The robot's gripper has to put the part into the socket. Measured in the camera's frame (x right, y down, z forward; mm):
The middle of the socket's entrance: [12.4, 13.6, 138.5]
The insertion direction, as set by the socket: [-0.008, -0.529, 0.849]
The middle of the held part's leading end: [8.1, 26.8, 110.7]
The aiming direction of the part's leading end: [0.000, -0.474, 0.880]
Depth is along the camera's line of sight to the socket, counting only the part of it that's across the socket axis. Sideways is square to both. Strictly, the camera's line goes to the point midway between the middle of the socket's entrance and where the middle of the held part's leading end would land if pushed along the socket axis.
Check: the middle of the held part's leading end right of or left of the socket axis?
Left
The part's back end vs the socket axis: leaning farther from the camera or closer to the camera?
Closer
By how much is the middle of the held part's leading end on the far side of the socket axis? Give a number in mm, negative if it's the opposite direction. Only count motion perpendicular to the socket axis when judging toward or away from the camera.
-4.1
